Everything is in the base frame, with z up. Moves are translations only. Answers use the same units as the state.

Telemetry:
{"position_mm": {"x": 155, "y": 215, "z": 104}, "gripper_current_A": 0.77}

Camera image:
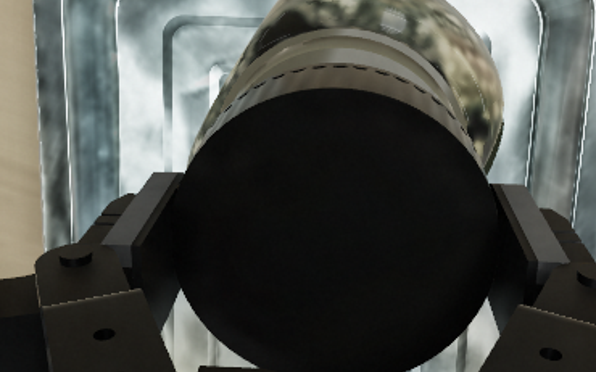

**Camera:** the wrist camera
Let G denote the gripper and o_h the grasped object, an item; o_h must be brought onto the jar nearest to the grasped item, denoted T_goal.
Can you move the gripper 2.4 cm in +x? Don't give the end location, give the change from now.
{"x": 24, "y": 0, "z": 0}
